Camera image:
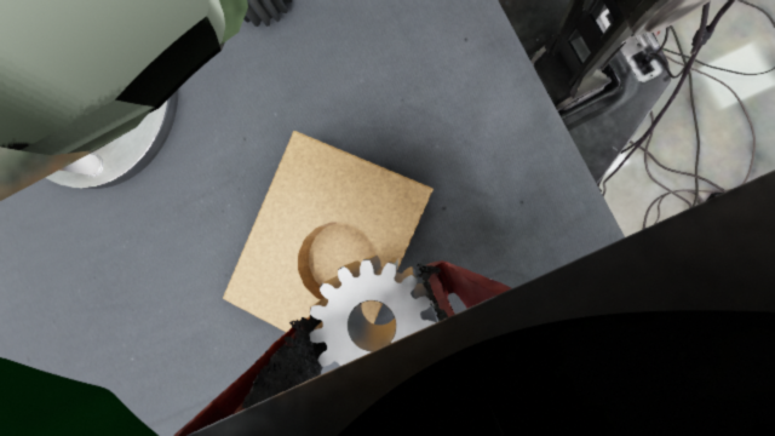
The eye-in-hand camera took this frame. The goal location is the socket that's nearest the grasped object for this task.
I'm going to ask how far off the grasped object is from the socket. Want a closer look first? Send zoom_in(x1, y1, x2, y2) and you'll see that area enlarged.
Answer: zoom_in(130, 76, 490, 436)
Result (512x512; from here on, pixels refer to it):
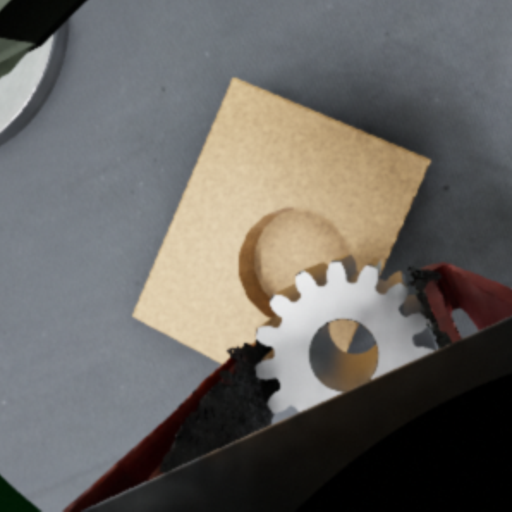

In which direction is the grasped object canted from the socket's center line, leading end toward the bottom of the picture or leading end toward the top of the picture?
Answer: down

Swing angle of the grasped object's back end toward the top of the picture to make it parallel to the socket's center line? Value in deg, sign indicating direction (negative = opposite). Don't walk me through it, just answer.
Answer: -4

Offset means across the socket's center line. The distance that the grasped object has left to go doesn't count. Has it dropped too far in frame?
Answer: Yes

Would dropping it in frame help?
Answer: No

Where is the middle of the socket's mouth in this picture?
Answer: [293, 265]

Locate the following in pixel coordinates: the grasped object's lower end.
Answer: [355, 326]

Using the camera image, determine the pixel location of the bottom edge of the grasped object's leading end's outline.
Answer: [354, 402]

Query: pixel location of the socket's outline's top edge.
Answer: [293, 207]

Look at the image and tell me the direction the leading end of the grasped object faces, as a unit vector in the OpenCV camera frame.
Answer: [0.07, 0.09, 0.99]

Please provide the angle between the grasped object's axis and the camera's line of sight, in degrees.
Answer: 15

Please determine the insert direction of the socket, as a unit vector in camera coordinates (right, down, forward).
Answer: [0.12, 0.02, 0.99]

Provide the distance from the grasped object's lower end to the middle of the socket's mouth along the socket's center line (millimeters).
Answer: 32

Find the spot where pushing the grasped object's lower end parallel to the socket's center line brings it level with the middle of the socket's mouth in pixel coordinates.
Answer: [367, 300]
